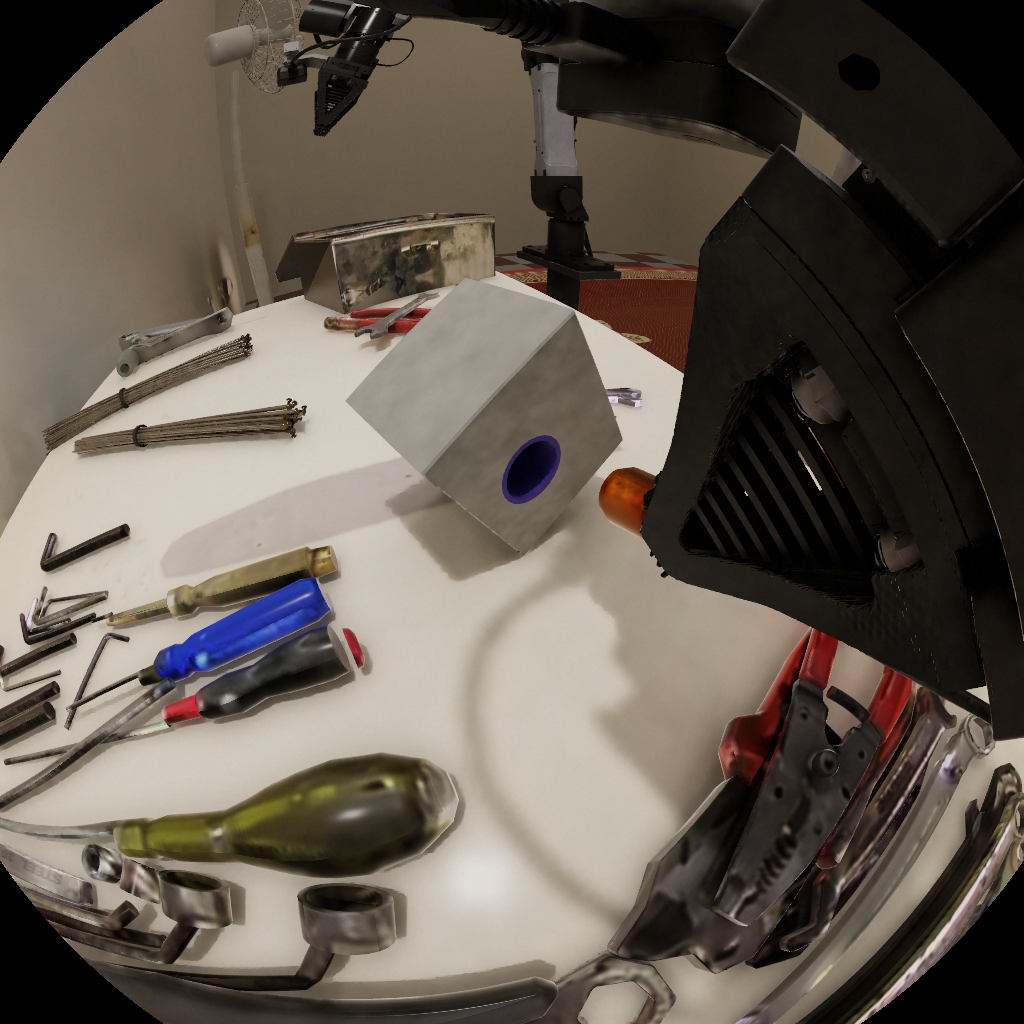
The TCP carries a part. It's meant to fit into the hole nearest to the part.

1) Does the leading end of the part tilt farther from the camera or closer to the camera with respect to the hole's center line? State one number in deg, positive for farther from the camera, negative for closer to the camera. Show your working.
Leading end at (615, 491)
10 mm back along its center line: (642, 504)
If it were straight, that would be at (642, 510)
The difference has a component of 2.6 px closer to the camera
At about 1.21 px/mm, that's 2.6 / 1.21 = 2.1 mm
Its rear end leans asin(2.1 / 10) = 12° that way, so its leading end points farther from the camera
So: +12

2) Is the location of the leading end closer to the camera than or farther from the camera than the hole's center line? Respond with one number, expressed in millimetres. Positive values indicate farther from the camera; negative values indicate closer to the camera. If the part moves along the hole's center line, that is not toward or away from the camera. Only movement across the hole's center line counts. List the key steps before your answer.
Leading end at (615, 491), hole at (532, 470)
Gap along the axis ≈ 32.7 mm
Pushed straight in, it lands at (539, 440)
Its miss has a component of 11.2 px closer to the camera
Scale that way ≈ 1.72 px/mm
Offset = 11.2 / 1.72 = 6.5 mm
So: -6.5

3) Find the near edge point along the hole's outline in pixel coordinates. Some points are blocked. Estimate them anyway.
(514, 459)

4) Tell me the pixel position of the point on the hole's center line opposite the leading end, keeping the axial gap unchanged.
(604, 522)
